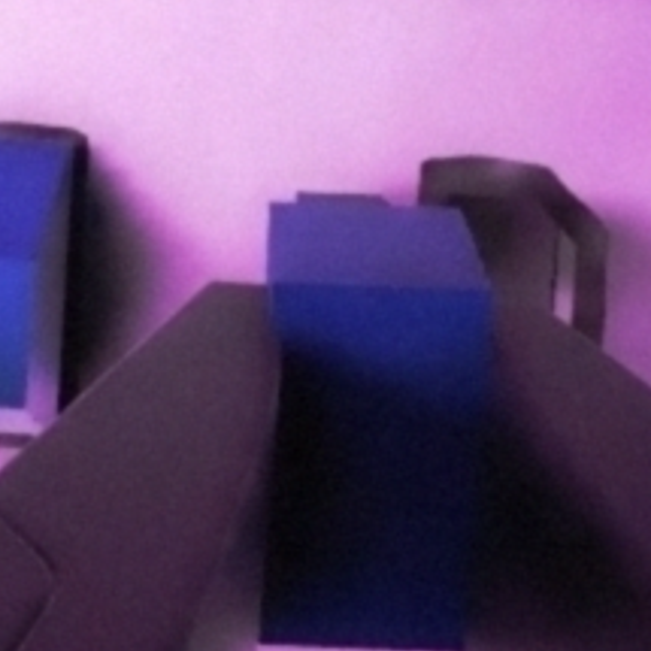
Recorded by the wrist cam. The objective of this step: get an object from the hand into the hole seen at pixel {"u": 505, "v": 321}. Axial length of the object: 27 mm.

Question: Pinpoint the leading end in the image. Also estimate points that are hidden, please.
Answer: (347, 311)

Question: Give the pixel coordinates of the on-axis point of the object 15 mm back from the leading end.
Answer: (360, 392)

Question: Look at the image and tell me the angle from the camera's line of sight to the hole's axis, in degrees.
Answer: 13.6°

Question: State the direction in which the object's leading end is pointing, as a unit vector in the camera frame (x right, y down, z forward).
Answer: [0.04, -0.20, 0.98]

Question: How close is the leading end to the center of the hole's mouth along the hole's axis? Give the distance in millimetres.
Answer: Can't tell exactly when looking along the axis: roughly 2 to 17 mm. A look from the side would help.

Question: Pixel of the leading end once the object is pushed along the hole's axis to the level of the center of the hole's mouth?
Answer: (344, 288)

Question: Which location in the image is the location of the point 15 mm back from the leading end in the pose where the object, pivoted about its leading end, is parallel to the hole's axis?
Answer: (356, 362)

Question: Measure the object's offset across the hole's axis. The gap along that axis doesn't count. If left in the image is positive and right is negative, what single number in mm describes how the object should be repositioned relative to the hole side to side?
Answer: -11.5 mm

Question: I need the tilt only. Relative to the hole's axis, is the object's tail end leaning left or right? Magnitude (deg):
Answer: Right, 1.1°

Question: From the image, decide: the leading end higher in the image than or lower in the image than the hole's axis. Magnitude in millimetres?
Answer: Higher, 2.2 mm

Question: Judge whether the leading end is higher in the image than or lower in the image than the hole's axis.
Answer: Higher

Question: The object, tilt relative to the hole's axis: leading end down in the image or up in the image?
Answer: Up

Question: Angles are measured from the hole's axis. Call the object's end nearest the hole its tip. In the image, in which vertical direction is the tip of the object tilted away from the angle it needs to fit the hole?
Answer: Up
